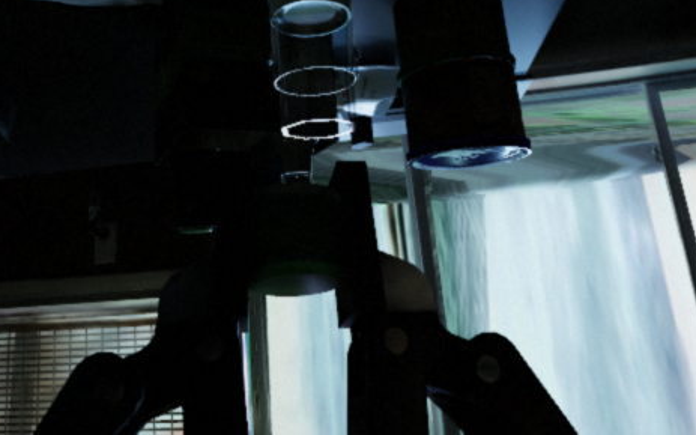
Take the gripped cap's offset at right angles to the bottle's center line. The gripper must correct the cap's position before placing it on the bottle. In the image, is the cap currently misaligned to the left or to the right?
To the left
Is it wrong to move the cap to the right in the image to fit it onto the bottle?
No
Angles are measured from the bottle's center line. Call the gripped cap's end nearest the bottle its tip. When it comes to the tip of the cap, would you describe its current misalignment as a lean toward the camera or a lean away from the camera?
Away
